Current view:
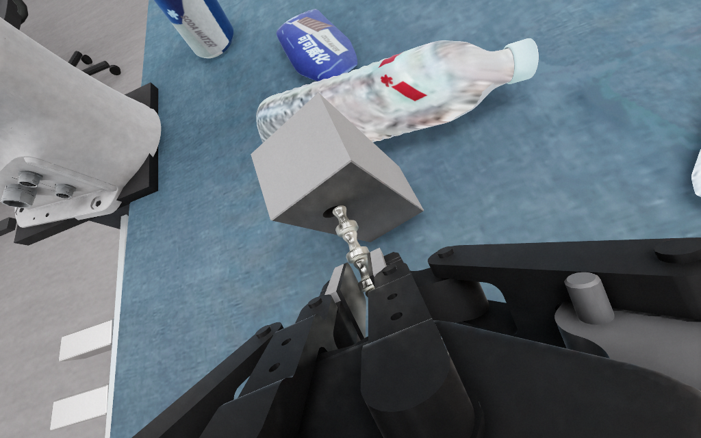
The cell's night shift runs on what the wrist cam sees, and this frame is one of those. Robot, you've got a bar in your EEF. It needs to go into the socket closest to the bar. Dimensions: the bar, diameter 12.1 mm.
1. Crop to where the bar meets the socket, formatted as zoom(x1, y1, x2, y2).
zoom(280, 150, 420, 290)
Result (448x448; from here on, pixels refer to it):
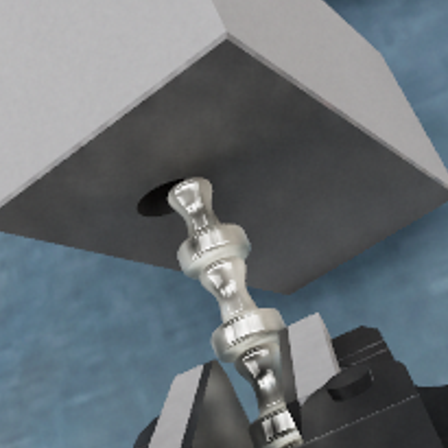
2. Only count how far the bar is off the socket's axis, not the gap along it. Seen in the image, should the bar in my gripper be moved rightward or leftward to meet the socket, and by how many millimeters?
Leftward, 3.6 mm
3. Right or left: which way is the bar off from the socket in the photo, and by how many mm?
Right, 3.6 mm
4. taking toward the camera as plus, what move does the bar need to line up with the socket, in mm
-8.6 mm
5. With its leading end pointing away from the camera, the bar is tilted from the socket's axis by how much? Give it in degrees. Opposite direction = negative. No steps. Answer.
0
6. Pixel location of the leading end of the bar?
[186, 185]
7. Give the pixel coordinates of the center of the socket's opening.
[169, 198]
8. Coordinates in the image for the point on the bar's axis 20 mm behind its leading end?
[227, 285]
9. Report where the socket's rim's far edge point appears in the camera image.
[175, 211]
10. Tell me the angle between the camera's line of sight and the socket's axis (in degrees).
64
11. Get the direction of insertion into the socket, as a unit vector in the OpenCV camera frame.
[-0.37, -0.84, 0.39]
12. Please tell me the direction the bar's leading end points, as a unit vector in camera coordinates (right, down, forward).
[-0.36, -0.84, 0.40]
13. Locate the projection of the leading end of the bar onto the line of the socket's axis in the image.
[175, 212]
